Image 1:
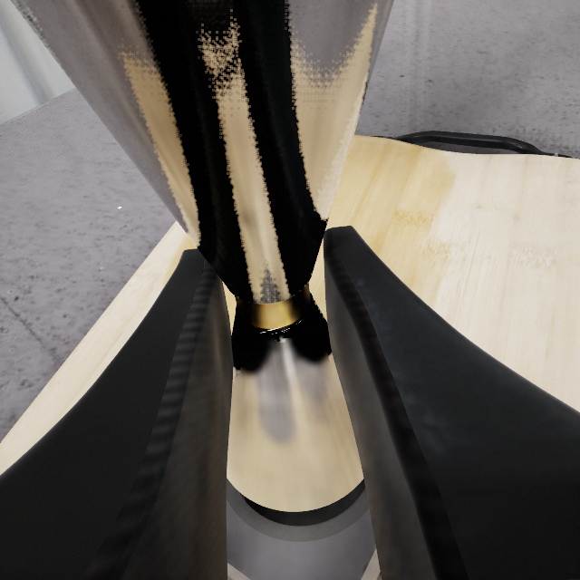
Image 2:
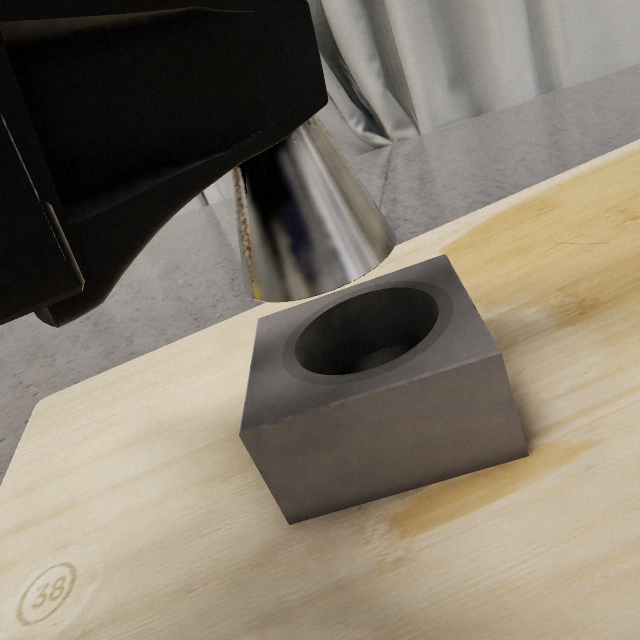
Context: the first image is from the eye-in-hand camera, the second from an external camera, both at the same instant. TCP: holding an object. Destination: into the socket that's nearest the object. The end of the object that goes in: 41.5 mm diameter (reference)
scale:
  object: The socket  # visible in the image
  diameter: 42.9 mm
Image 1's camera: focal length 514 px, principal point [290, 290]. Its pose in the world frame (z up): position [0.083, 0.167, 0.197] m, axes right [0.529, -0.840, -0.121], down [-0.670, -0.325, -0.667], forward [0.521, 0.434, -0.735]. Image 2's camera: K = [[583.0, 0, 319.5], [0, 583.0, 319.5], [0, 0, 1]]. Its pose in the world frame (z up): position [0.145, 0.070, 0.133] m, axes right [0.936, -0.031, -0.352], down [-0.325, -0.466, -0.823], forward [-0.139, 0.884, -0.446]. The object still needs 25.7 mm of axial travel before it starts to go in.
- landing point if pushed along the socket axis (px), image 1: [306, 470]
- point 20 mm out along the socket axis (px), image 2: [340, 266]
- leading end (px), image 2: [319, 259]

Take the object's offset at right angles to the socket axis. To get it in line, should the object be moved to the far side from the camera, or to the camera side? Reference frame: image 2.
To the far side from the camera, 4.0 mm.

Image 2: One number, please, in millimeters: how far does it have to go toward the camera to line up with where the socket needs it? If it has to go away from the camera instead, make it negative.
-4.0 mm
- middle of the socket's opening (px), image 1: [301, 450]
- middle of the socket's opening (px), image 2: [364, 327]
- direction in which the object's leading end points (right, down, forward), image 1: [0.10, 0.69, 0.72]
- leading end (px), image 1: [296, 428]
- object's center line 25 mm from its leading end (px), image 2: [285, 168]
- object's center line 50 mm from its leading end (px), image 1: [272, 294]
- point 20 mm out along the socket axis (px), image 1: [293, 418]
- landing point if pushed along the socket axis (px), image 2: [351, 340]

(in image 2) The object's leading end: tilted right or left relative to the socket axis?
left

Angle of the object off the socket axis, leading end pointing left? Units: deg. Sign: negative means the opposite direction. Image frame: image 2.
+1.9
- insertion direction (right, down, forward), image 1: [0.12, 0.67, 0.73]

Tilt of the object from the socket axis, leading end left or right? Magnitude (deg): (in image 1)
left, 1.6°

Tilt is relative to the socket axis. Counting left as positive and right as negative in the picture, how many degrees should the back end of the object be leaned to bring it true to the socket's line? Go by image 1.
1.6°

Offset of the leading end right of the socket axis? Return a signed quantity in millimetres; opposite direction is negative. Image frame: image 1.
+0.2

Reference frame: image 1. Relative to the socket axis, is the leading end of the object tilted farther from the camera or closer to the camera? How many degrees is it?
closer, 1.1°
